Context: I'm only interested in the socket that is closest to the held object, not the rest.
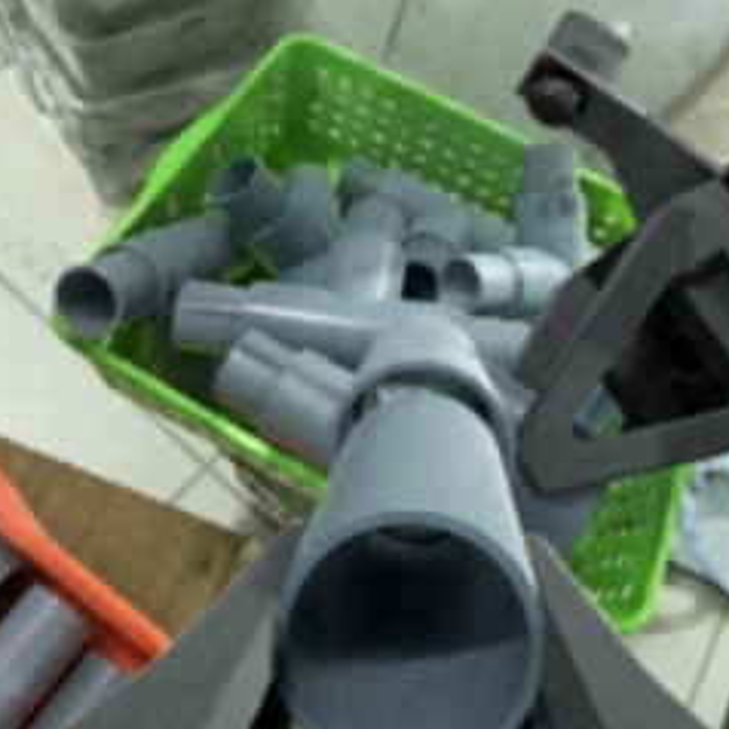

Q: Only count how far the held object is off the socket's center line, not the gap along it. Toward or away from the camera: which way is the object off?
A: Away from the camera
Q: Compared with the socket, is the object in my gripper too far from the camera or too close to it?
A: It's too far from the camera.
